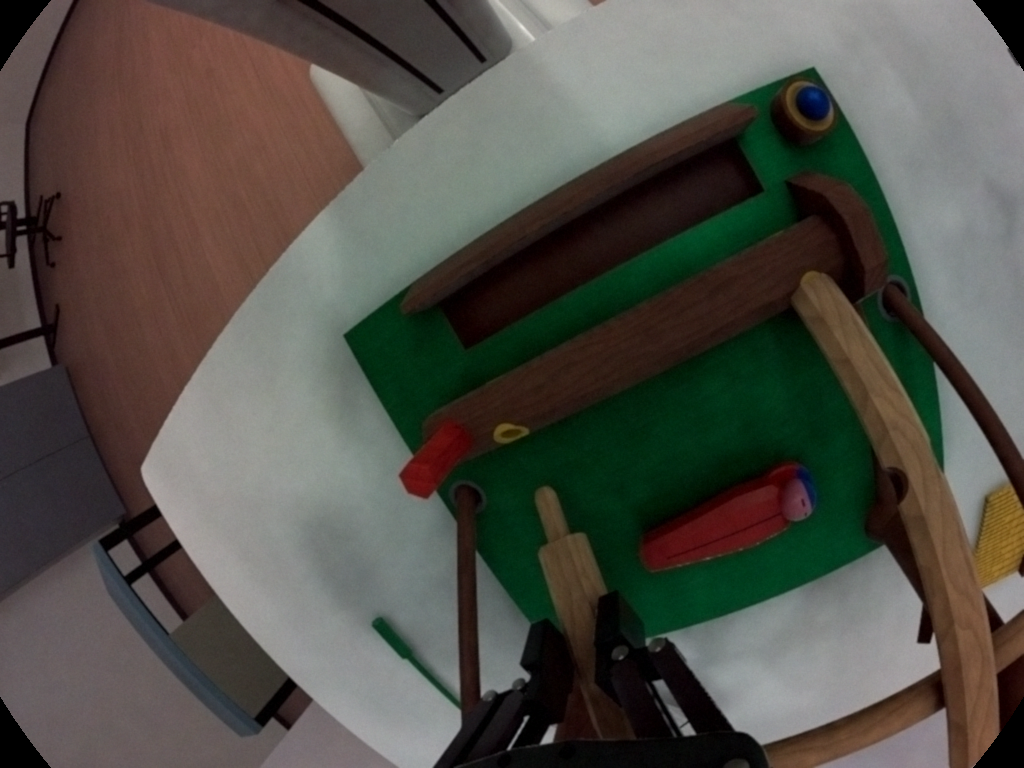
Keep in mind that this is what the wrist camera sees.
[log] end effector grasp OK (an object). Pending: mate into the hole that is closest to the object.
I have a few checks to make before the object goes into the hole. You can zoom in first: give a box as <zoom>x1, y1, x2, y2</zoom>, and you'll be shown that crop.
<zoom>430, 360, 640, 570</zoom>
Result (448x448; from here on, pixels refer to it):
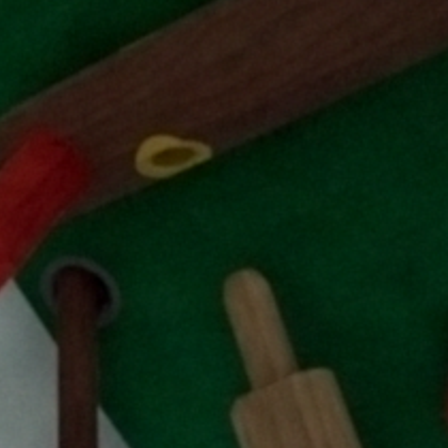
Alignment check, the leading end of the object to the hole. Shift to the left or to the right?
left
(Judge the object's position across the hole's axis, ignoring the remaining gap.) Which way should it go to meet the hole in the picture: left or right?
Left
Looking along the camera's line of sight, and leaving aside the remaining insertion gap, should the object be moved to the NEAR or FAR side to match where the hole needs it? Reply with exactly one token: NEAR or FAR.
NEAR
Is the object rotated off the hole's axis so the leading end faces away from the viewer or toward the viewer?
away
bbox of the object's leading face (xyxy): [221, 267, 260, 287]
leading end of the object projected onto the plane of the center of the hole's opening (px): (214, 155)
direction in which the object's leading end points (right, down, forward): [-0.25, -0.72, 0.65]
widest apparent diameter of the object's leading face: 40 px
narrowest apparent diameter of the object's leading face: 17 px
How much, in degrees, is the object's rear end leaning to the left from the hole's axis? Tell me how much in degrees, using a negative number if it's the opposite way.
-5
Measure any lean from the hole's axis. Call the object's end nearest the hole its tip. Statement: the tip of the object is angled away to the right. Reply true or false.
false
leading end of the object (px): (241, 277)
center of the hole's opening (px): (173, 159)
